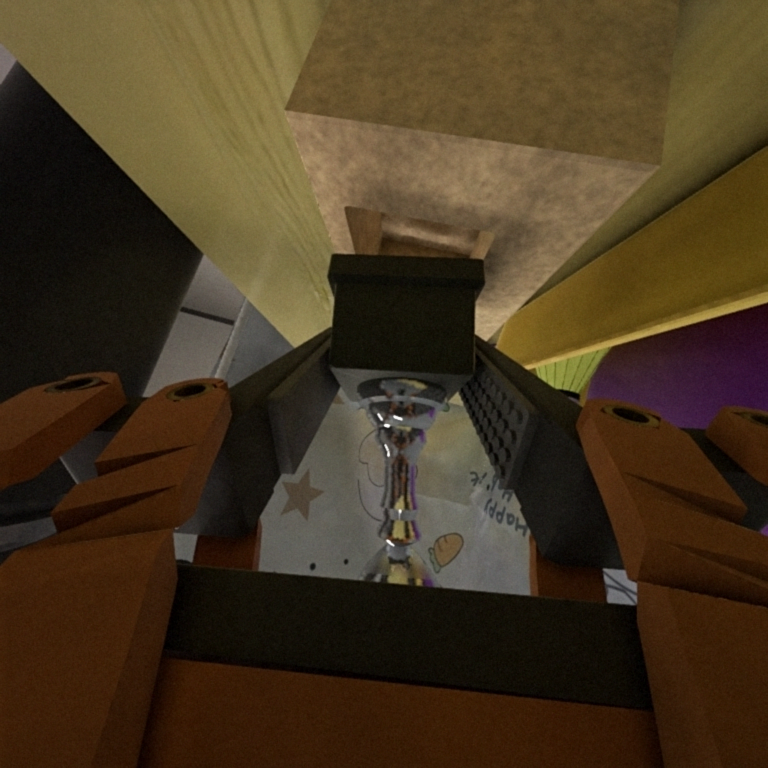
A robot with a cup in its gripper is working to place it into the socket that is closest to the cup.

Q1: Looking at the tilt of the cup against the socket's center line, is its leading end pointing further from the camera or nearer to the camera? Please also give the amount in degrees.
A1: further, 9 degrees

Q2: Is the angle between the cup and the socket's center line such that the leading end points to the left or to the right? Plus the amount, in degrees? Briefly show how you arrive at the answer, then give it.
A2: Leading end at [402, 307]
50 mm back along its center line: [395, 434]
If it were straight, that would be at [367, 430]
The difference has a component of 26.7 px to the right
At about 2.83 px/mm, that's 26.7 / 2.83 = 9.4 mm
Its rear end leans asin(9.4 / 50) = 11° that way, so its leading end points to the left
Final answer: left, 11 degrees

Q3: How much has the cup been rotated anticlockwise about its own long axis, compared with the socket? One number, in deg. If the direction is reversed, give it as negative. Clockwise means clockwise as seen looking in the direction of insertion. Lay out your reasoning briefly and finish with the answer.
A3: Across its leading end, its midline runs from [343, 305] to [461, 310]
Matched to the socket, that would run from [344, 305] to [462, 309]
So it's rolled about 1° clockwise
Final answer: -1
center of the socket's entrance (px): [412, 272]
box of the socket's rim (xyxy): [342, 204, 496, 314]
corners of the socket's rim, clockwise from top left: [342, 204], [496, 233], [456, 314], [365, 294]
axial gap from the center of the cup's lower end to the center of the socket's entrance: 16.2 mm
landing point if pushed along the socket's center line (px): [412, 272]
